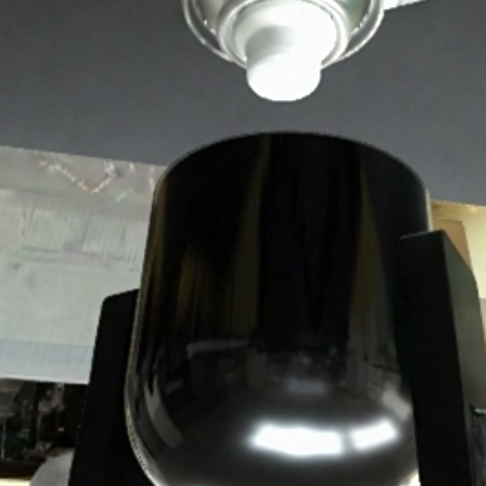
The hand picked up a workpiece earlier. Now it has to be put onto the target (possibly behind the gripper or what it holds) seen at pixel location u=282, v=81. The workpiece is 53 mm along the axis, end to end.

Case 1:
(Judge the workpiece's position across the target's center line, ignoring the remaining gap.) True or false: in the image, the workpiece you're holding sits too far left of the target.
False
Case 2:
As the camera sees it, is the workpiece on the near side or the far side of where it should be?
the near side
